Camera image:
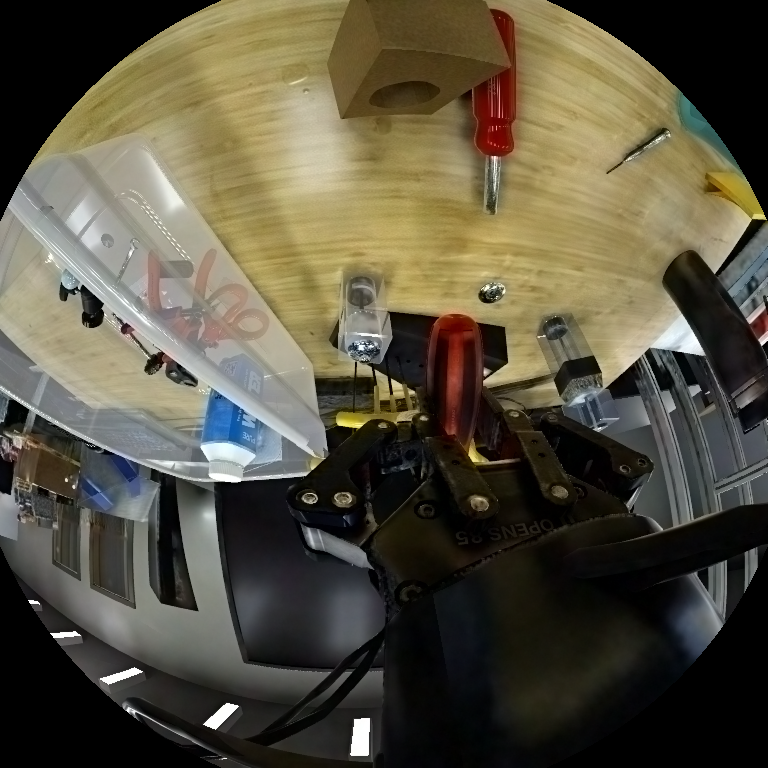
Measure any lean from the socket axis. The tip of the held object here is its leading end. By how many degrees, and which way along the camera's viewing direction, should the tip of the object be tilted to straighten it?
9.3° toward the camera

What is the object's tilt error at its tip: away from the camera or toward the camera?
The tip is off by 9.3° away from the camera.

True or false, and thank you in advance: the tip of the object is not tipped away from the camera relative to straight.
False

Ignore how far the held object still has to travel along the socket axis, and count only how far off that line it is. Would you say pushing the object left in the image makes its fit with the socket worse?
No

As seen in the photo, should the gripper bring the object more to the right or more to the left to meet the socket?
It should bring it more to the left.

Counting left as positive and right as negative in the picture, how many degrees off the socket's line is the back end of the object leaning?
6.0°
